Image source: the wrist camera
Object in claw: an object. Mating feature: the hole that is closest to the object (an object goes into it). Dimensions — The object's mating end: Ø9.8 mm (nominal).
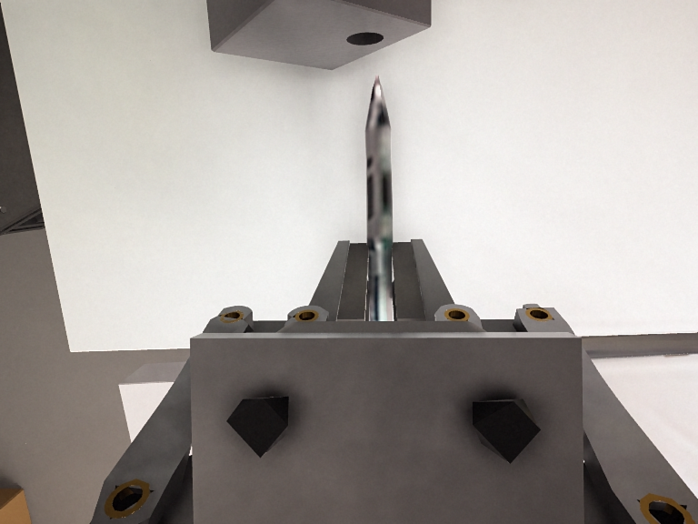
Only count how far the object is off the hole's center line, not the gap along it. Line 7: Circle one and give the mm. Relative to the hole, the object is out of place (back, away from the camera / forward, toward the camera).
Back, away from the camera, 10.3 mm

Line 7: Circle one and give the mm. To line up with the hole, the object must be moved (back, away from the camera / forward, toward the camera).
Forward, toward the camera, 10.3 mm

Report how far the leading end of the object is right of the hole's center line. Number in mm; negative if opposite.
3.9

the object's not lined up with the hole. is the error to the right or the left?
to the right

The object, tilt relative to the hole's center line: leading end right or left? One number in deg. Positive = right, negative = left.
1

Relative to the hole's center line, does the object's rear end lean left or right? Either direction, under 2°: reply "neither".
neither

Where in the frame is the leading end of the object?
[377, 75]

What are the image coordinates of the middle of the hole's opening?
[365, 39]

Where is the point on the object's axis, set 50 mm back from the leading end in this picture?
[378, 214]

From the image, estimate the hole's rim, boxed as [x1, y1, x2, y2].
[346, 32, 383, 45]

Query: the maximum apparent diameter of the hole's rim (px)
37 px

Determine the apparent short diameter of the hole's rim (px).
13 px

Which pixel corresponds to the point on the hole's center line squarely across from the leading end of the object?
[365, 68]

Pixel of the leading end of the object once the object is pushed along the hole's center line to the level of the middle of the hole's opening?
[376, 48]
